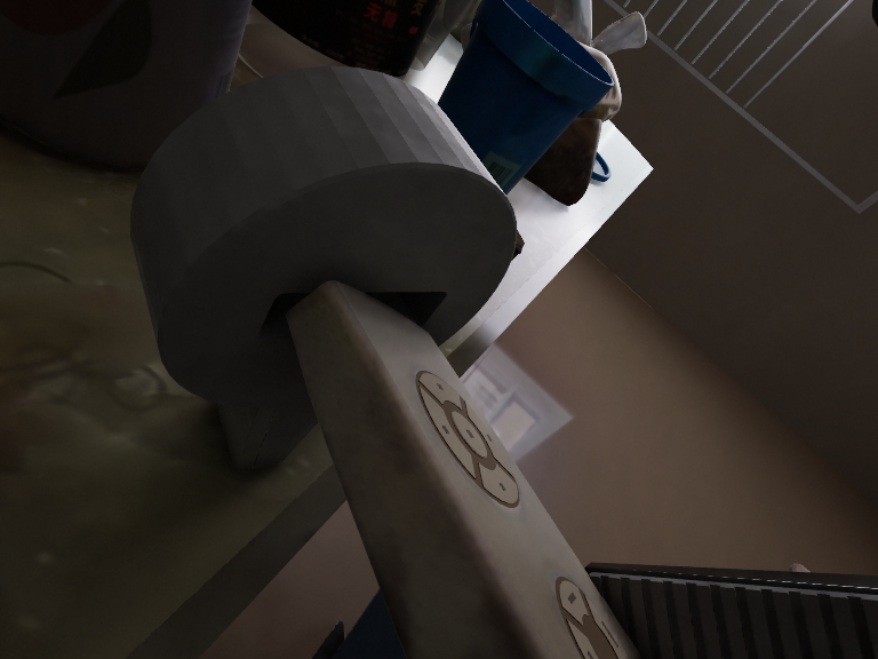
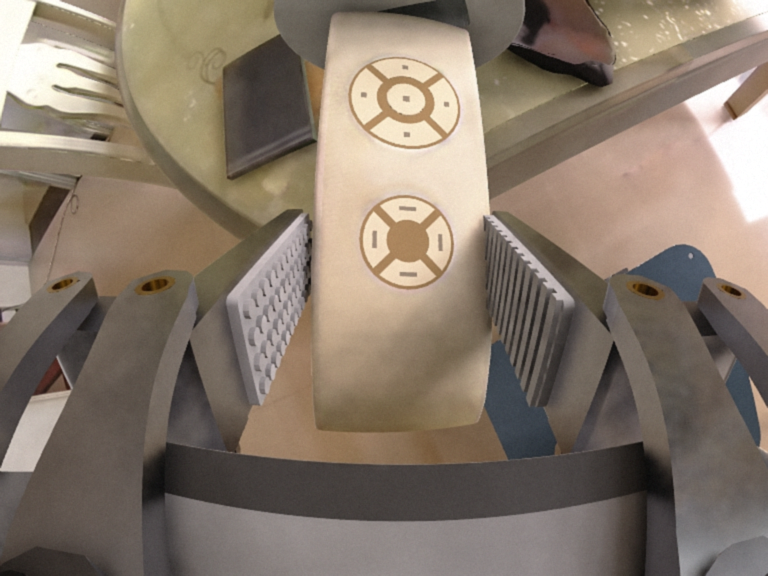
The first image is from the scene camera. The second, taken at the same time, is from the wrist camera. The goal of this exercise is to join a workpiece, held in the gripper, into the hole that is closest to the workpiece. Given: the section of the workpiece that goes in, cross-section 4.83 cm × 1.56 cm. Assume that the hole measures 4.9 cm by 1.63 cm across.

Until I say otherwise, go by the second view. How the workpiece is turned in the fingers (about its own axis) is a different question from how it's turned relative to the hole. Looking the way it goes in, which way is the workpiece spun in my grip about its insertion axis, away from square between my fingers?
Clockwise
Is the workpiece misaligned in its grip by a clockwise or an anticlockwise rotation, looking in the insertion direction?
Clockwise
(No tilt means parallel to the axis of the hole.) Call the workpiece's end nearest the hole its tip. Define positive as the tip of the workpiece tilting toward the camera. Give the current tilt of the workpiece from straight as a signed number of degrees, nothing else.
-2
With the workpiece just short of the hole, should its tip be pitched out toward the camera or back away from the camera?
Out toward the camera
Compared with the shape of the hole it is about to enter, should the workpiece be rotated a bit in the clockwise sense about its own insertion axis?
No
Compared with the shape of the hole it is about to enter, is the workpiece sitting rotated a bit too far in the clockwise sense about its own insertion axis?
Yes
